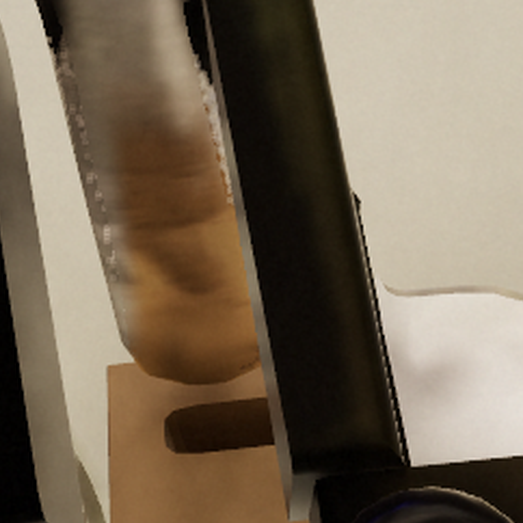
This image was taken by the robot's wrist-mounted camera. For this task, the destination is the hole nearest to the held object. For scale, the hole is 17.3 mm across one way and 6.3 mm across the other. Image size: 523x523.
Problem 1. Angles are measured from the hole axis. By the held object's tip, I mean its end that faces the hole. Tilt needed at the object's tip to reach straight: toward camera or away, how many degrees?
Toward, 19°

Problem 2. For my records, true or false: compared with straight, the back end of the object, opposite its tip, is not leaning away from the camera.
True

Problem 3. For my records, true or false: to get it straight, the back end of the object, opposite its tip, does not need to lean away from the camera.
False

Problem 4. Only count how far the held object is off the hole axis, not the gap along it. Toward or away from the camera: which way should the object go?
Toward the camera

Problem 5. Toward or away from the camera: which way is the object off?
Away from the camera

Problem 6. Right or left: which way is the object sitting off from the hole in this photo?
left

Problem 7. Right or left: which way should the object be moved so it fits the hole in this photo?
right

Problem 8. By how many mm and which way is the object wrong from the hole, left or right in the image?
1.9 mm left
